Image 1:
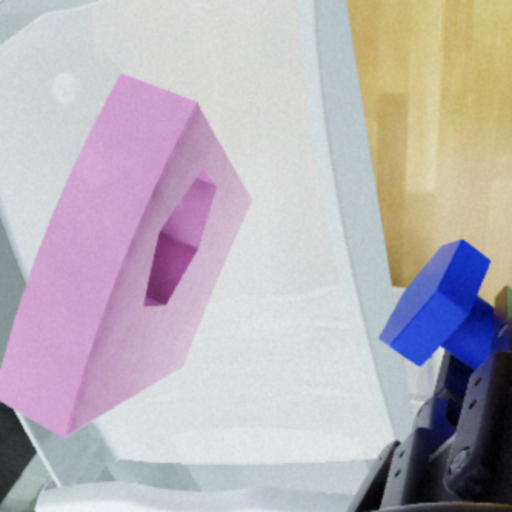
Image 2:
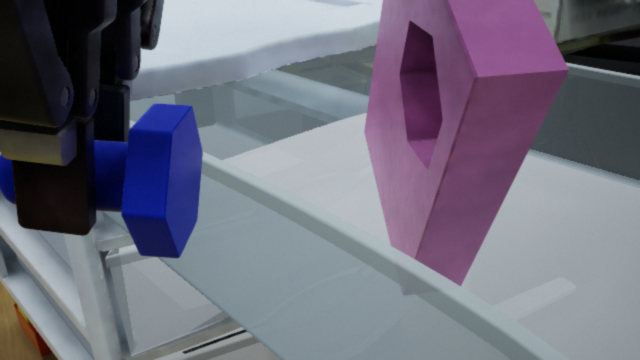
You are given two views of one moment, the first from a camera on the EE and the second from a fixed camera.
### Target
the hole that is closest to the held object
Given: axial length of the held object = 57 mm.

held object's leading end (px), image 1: (417, 291)
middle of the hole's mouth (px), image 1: (181, 241)
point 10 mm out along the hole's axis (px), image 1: (209, 253)
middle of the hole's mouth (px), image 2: (418, 94)
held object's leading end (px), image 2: (186, 181)
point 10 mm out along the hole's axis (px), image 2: (389, 96)
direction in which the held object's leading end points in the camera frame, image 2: [1.00, 0.06, -0.02]
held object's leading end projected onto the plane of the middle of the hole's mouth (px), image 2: (423, 158)
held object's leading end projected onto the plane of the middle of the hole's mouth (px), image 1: (210, 201)
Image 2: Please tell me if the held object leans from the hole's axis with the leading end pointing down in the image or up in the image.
down
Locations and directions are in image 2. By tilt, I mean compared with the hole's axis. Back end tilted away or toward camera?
away
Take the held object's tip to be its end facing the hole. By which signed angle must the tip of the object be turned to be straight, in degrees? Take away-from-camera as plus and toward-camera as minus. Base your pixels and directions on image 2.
+8°
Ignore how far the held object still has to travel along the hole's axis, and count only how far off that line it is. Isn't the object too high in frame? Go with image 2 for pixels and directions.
No
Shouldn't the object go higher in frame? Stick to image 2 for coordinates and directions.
Yes
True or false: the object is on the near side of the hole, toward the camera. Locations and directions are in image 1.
False
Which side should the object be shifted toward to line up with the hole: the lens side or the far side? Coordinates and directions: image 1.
the lens side
